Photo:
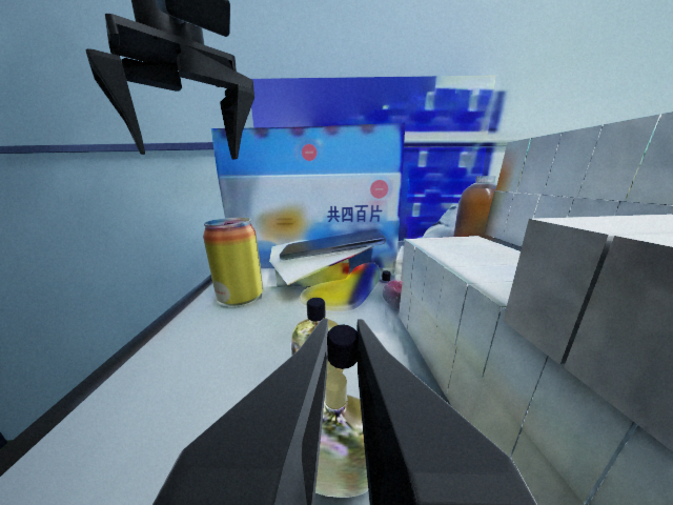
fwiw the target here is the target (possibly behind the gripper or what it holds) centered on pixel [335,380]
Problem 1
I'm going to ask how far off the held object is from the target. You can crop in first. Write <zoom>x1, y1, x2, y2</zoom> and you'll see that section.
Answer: <zoom>300, 320, 410, 430</zoom>
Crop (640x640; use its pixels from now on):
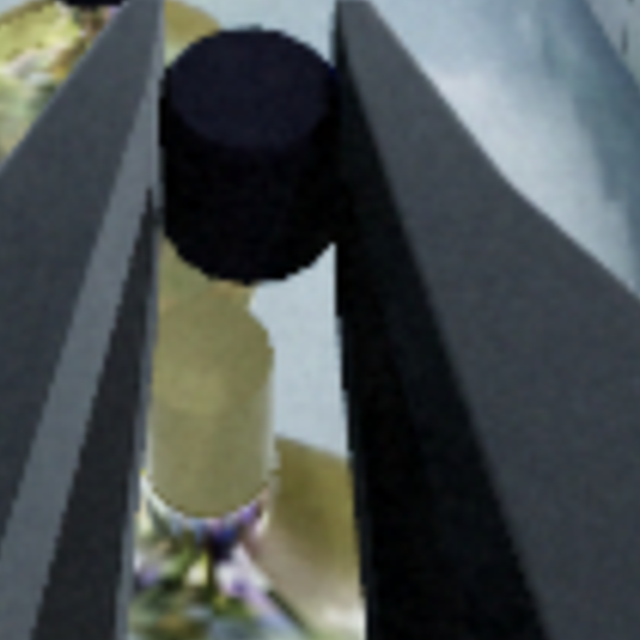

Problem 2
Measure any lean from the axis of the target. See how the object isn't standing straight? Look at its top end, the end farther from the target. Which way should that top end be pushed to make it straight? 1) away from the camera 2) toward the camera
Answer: 1

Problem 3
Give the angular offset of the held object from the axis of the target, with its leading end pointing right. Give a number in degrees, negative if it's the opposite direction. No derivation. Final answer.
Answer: -1

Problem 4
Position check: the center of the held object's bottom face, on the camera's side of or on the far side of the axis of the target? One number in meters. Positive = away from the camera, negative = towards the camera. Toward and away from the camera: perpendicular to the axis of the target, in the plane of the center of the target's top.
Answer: +0.002

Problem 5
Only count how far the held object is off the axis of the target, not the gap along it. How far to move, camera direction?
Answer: 2 mm toward the camera.

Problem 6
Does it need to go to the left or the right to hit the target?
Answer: left

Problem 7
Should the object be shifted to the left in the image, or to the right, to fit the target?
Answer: It should be shifted to the left.

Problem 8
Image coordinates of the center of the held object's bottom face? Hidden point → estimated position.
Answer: [249, 211]

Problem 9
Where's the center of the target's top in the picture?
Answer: [206, 352]

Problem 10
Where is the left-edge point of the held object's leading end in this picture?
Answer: [159, 212]

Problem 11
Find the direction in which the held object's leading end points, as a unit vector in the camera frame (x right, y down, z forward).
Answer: [0.01, 0.91, 0.40]

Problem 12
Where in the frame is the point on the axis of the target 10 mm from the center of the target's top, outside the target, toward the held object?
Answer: [203, 260]

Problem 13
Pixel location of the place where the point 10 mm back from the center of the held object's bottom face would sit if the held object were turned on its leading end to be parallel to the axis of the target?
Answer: [248, 113]

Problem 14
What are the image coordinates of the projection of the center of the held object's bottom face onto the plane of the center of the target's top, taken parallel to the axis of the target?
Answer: [251, 328]

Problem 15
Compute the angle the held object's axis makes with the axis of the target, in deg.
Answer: 5°
